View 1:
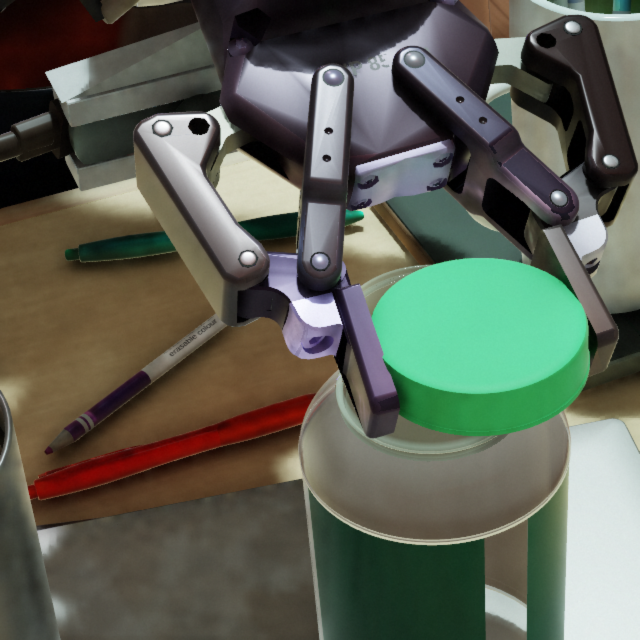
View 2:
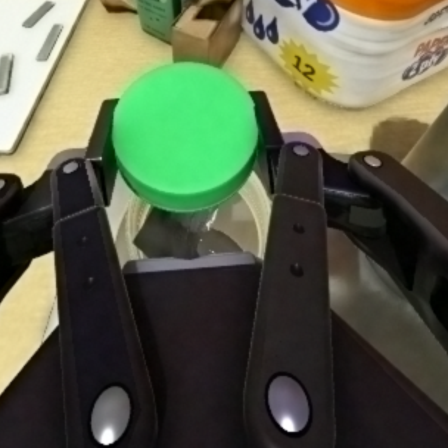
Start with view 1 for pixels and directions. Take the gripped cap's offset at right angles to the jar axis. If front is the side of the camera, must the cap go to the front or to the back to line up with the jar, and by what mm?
To the back, 24 mm.

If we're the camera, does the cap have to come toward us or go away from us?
away from us

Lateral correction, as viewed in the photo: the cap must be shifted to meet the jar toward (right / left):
Left
